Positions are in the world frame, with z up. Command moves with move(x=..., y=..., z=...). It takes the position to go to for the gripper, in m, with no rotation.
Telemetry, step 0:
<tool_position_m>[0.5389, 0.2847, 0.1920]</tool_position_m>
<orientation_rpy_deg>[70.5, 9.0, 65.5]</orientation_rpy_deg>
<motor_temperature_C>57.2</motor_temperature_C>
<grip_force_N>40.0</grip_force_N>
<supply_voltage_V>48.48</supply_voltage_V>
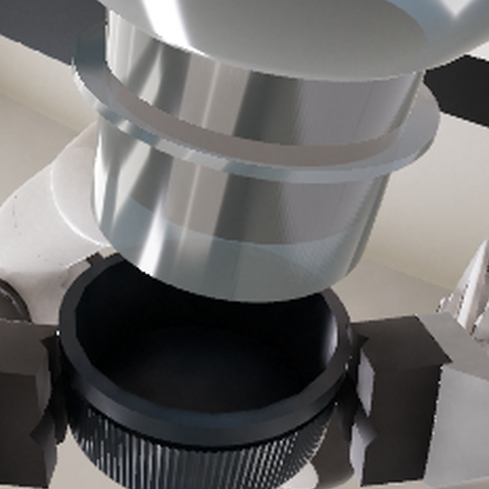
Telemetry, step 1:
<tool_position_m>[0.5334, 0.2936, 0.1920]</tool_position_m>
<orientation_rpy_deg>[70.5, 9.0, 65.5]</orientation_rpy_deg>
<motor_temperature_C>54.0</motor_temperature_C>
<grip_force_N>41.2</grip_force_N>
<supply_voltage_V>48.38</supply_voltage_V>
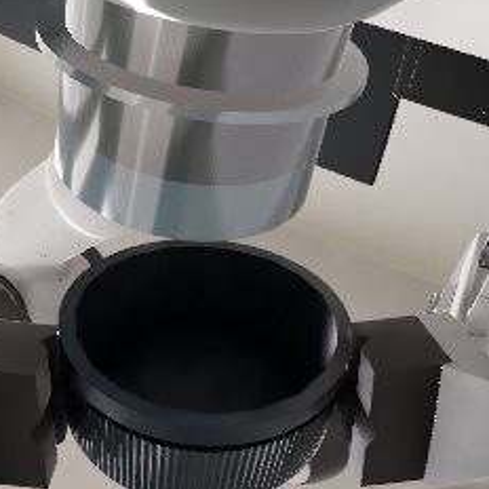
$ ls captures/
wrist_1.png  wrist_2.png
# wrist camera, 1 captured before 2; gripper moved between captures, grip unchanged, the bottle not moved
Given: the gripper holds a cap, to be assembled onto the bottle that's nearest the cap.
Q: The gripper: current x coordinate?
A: 0.5334
